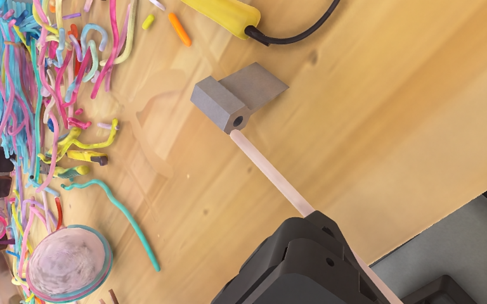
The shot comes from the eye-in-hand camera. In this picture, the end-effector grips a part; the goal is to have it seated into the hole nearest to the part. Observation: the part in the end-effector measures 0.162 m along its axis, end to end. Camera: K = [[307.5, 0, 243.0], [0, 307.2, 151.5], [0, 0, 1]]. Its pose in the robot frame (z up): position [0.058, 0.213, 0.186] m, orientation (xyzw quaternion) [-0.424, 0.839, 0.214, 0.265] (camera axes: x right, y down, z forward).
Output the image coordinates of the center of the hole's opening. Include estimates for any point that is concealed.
(238, 121)
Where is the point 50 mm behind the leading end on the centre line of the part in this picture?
(280, 182)
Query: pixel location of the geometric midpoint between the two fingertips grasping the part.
(320, 221)
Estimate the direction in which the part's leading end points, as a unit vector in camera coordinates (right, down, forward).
[-0.62, -0.67, 0.41]
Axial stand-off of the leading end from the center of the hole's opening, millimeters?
4.3 mm
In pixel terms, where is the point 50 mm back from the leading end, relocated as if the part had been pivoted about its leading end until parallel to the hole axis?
(283, 178)
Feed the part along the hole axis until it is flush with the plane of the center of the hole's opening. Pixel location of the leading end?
(228, 127)
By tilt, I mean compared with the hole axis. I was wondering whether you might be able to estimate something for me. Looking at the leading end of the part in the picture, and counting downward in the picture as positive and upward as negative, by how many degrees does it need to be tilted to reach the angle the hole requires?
+4°
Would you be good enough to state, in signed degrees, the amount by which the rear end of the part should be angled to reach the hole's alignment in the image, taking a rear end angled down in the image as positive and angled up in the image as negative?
-4°
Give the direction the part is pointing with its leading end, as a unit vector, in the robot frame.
[0.97, 0.24, -0.02]
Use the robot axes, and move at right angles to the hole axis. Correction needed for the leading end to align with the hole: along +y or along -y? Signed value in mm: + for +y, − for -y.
-4.9
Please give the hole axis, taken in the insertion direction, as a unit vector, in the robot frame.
[0.95, 0.30, 0.00]
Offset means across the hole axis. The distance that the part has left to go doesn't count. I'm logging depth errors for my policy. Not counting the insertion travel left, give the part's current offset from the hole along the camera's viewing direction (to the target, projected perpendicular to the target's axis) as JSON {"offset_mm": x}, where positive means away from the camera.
{"offset_mm": -4.0}
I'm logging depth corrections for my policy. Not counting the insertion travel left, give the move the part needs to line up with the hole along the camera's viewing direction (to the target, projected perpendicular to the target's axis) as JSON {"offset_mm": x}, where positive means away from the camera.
{"offset_mm": 4.0}
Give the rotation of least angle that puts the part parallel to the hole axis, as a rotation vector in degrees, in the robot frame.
[0, -1, 4]
